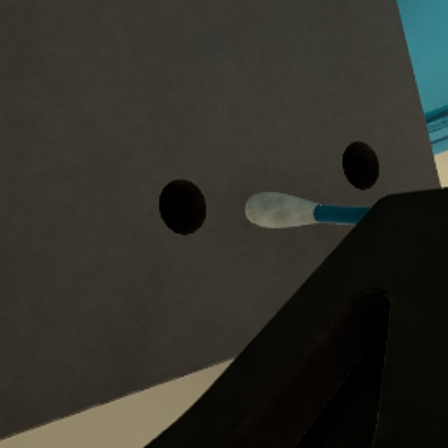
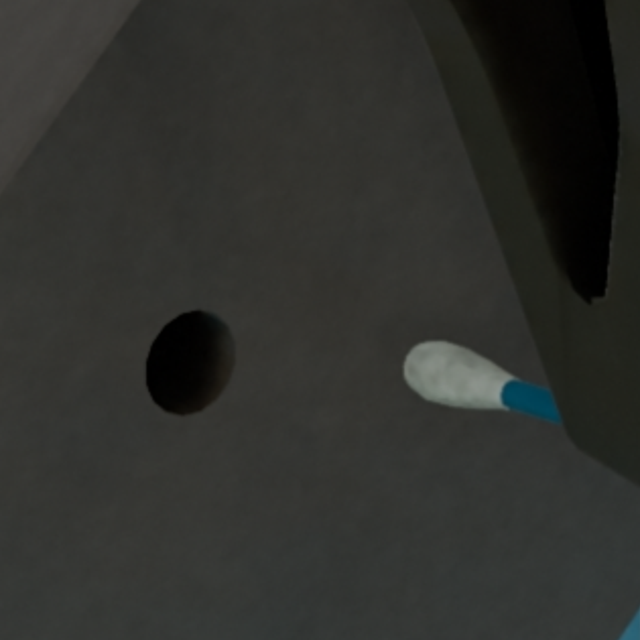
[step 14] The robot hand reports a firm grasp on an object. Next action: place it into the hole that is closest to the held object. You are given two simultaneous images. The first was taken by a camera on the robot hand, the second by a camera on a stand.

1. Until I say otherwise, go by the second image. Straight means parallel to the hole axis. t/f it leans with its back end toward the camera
true
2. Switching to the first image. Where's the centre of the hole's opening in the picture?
[183, 206]
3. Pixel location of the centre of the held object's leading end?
[250, 208]
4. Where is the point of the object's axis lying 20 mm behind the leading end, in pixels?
[350, 215]
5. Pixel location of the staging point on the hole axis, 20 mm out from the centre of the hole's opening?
[256, 188]
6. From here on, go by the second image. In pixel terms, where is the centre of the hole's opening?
[190, 363]
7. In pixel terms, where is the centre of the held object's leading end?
[416, 364]
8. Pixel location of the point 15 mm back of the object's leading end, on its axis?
[516, 395]
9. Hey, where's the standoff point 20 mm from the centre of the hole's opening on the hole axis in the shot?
[333, 429]
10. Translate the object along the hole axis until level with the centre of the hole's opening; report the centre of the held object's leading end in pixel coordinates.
[221, 279]
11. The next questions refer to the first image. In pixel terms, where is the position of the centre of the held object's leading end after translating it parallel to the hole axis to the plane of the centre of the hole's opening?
[150, 230]
